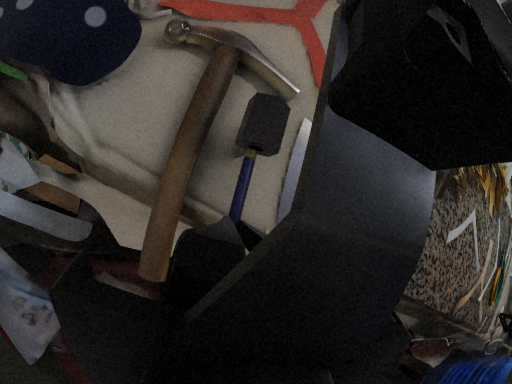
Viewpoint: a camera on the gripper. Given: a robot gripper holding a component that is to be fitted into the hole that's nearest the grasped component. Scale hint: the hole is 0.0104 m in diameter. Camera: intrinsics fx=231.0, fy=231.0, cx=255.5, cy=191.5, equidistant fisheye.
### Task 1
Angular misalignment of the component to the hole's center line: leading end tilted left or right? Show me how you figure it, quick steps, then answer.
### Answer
Leading end at (251, 150)
30 mm back along its center line: (240, 192)
If it were straight, that would be at (239, 192)
The difference has a component of 1.4 px right
At about 1.54 px/mm, that's 1.4 / 1.54 = 0.9 mm
Its rear end leans asin(0.9 / 30) = 2° that way, so its leading end points left
Final answer: Left
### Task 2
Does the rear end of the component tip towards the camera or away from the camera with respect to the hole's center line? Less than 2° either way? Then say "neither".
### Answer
Towards
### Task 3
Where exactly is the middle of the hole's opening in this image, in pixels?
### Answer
(256, 148)
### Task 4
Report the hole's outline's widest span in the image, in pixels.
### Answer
15
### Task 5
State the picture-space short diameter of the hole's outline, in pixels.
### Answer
5
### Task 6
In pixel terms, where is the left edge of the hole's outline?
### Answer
(248, 146)
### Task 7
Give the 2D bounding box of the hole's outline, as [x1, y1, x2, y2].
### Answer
[248, 145, 263, 151]
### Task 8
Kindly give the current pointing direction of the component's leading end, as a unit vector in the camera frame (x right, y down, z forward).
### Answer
[0.23, -0.94, 0.25]
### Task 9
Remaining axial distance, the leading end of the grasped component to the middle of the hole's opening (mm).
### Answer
1.6 mm
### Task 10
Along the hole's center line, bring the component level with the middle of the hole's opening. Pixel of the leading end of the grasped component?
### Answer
(252, 148)
